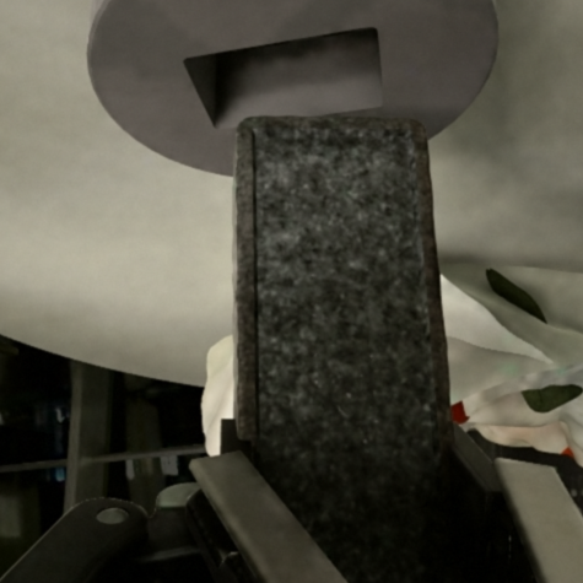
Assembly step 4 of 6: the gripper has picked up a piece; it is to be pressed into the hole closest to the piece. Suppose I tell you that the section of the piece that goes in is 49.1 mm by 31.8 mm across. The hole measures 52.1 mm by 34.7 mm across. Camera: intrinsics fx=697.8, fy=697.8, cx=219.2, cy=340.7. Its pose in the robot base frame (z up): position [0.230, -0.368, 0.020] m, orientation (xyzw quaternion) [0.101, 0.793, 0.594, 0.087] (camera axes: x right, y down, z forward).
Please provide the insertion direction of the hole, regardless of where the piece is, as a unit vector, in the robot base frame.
[0.00, 0.00, -1.00]

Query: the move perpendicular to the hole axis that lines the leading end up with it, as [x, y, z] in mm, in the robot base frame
[9.0, -2.5, 0.0]

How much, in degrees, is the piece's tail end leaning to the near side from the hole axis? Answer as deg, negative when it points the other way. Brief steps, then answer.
If it were straight, the piece would be seen about 58° from end-on
It's seen about 59° from end-on
Its tail end leans 59 - 58 = 1° to the far side, so its leading end points to the near side
Answer: -1

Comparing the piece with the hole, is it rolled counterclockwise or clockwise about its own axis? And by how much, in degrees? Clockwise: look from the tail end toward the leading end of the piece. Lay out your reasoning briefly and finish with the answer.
Across its leading end, its midline runs from [239, 146] to [404, 147]
Matched to the hole, that would run from [241, 158] to [407, 135]
So it's rolled about 16° clockwise
Answer: Clockwise, 16°

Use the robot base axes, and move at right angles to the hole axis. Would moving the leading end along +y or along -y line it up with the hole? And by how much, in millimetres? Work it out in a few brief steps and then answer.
Move right ≈ -9.3 mm, along [-0.99, 0.14, 0.00]
Move to the far side ≈ -1.3 mm, along [0.14, 0.99, 0.00]
y: -9.3 × 0.14 + -1.3 × 0.99 = -2.6 mm
Answer: -y, 2.6 mm

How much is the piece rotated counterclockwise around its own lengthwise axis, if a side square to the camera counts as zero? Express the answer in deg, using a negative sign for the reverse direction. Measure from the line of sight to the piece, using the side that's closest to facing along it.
-10

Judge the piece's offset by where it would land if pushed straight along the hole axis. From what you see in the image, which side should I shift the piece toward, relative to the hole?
The left

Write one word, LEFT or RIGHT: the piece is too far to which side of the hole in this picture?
RIGHT

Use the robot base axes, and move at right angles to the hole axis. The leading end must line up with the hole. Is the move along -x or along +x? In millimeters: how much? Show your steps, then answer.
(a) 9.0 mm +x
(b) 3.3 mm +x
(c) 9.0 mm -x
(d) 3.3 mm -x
Move right ≈ -9.3 mm, along [-0.99, 0.14, 0.00]
Move to the far side ≈ -1.3 mm, along [0.14, 0.99, 0.00]
x: -9.3 × -0.99 + -1.3 × 0.14 = 9.0 mm
Answer: a

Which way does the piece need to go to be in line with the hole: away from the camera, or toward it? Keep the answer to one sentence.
It needs to go toward the camera.

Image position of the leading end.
[321, 147]

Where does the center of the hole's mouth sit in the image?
[287, 83]

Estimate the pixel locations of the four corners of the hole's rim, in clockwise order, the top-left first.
[180, 58], [377, 25], [384, 106], [215, 129]

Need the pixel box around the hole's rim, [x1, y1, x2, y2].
[180, 25, 384, 129]

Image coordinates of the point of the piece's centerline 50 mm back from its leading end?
[329, 320]

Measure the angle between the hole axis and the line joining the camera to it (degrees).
54°

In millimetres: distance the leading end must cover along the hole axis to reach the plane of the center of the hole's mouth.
20.2 mm

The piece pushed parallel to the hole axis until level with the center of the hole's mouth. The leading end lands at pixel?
[320, 84]
